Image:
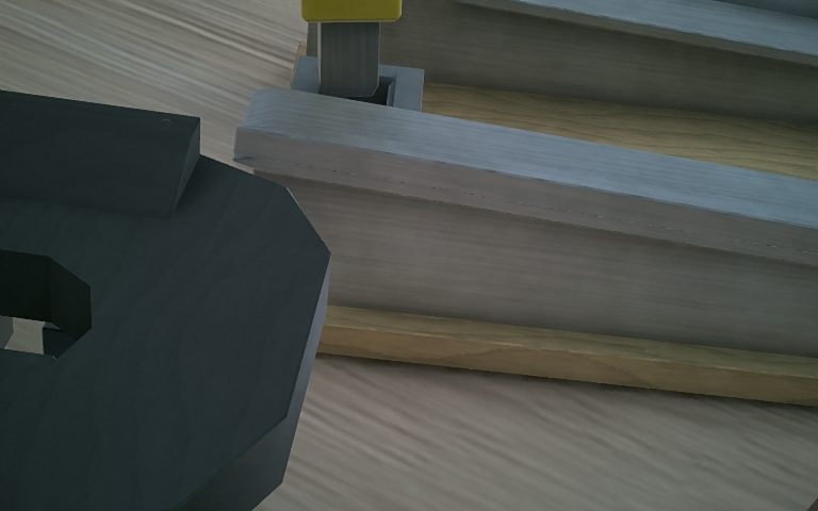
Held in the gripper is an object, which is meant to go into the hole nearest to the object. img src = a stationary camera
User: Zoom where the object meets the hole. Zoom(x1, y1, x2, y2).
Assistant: zoom(260, 0, 420, 160)
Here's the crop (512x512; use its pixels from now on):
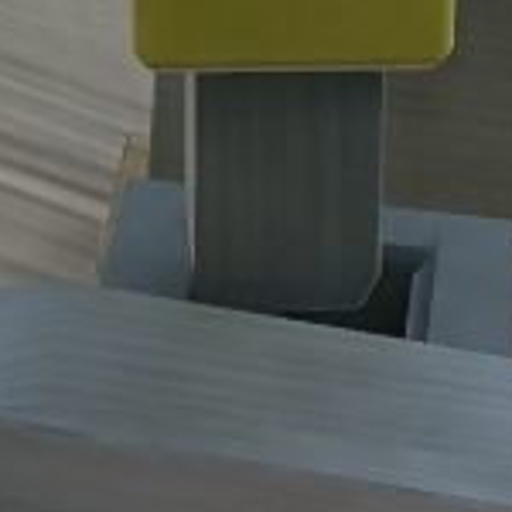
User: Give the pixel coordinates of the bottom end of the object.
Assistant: (281, 281)
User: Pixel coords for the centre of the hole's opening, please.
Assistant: (311, 289)
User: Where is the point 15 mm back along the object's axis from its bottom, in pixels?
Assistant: (282, 68)
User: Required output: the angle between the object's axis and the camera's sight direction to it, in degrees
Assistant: 65°
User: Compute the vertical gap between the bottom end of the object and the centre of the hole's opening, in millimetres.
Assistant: 1.4 mm
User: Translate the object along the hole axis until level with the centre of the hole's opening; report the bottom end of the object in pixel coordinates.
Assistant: (279, 299)
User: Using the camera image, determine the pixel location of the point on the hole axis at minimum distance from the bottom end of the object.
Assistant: (312, 270)
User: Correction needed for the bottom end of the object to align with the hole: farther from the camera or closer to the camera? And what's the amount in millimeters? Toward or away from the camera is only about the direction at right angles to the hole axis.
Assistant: farther, 1.9 mm
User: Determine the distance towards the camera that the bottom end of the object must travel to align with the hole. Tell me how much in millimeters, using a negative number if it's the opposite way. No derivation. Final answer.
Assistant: -1.9
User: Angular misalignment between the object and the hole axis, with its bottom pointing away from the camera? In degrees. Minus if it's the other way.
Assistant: -1
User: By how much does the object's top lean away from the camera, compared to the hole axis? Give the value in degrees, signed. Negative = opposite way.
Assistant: +1
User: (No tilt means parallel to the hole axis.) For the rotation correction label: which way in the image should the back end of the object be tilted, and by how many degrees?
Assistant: Right, 4°
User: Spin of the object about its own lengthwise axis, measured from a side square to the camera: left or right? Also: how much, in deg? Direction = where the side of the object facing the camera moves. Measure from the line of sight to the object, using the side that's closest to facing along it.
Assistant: right, 4°
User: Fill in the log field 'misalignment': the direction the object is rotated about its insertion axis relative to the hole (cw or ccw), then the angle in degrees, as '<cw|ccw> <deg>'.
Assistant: ccw 9
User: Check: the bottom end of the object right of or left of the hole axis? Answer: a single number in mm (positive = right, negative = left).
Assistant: -2.0
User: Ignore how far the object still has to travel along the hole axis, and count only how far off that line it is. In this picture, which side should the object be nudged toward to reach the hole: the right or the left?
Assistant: It should be nudged toward the right.
